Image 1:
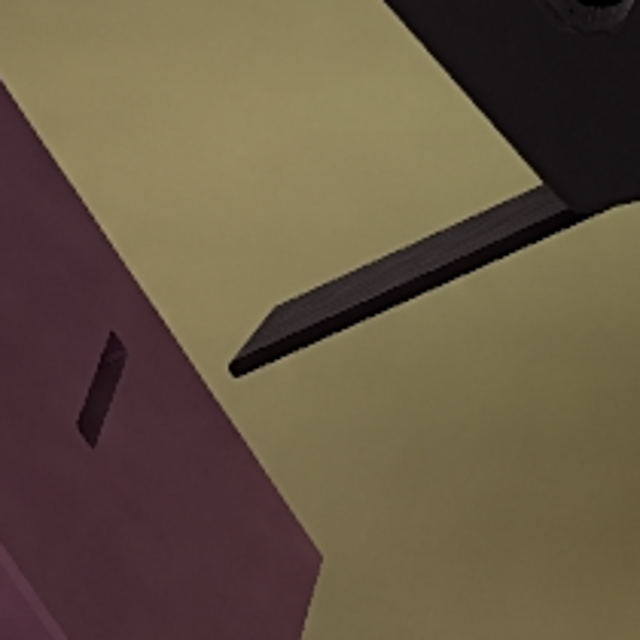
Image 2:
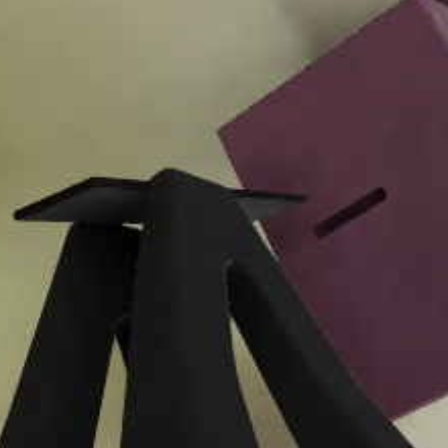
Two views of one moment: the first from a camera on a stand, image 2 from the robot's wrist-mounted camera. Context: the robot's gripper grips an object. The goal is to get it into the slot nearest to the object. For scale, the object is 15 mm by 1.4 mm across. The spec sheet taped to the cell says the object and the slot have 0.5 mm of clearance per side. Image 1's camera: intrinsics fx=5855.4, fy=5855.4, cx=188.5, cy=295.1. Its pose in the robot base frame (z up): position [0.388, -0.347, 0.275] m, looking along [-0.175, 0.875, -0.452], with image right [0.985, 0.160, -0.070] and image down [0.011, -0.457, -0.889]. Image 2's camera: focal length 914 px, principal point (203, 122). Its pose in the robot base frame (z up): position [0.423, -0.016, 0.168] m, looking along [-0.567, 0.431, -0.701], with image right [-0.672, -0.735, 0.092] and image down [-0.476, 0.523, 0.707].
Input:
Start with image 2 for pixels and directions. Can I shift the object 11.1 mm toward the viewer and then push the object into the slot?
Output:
No. Turn the object 10.8° anticlockwise, as seen from its back end. Then make that move, and push it straight in.

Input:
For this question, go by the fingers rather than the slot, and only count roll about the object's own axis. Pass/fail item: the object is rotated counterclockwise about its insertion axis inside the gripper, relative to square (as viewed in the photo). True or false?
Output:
False

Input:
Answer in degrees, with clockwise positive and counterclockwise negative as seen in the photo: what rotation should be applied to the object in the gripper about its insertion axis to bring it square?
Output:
-6.4°

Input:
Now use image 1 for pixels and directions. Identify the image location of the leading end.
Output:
(252, 343)

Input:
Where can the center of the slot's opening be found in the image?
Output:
(102, 388)

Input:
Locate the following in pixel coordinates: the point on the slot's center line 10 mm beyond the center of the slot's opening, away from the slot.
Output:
(210, 335)

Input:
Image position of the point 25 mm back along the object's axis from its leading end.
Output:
(528, 217)

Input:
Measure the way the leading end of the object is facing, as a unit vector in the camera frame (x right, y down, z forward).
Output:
[-0.85, 0.39, 0.36]

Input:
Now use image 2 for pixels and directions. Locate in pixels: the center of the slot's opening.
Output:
(349, 213)

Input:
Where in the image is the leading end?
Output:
(273, 211)

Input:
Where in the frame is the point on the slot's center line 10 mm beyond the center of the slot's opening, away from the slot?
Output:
(325, 213)

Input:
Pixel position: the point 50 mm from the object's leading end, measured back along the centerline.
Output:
(92, 201)

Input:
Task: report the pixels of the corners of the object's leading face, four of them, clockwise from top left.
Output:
(238, 220), (307, 194), (309, 201), (240, 227)

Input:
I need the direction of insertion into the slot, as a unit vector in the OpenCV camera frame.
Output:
[0.55, 0.08, 0.83]

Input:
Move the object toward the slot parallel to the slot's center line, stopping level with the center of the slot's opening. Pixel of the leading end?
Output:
(295, 211)

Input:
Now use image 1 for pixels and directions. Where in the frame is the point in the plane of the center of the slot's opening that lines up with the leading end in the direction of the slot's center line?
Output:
(161, 387)
